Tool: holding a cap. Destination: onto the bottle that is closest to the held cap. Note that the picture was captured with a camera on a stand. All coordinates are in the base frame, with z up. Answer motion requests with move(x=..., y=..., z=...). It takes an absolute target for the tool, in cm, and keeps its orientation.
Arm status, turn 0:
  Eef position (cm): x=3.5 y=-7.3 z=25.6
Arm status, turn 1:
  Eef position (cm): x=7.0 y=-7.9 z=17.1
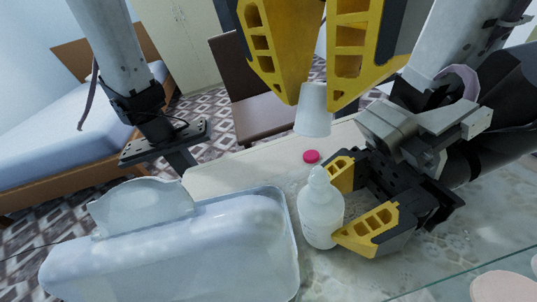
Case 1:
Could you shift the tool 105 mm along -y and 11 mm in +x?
move(x=8.1, y=-18.4, z=17.1)
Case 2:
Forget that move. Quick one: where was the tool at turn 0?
x=3.5 y=-7.3 z=25.6
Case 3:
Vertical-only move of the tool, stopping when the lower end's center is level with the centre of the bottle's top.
move(x=7.0, y=-7.9, z=13.7)
